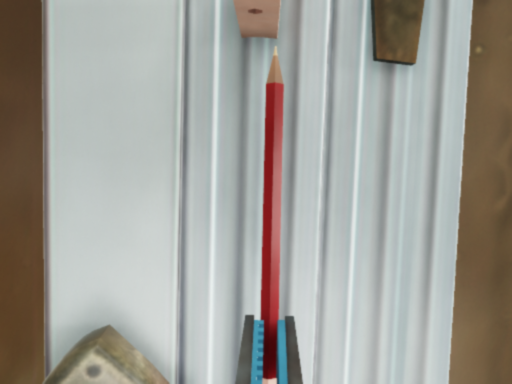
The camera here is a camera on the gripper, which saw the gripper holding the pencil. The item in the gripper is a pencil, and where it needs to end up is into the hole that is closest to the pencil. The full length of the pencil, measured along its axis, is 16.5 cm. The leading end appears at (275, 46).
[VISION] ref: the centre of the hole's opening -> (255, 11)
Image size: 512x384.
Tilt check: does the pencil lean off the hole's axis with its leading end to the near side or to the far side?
Far side
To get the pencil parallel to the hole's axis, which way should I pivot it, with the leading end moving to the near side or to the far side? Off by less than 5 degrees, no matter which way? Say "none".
Near side
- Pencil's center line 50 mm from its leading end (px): (272, 169)
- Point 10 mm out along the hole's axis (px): (254, 36)
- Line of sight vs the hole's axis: 72.2 degrees
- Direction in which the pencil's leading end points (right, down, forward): [0.02, -1.00, 0.03]
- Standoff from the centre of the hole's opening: 13.6 mm
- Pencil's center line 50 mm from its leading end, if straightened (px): (270, 169)
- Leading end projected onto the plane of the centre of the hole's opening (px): (276, 11)
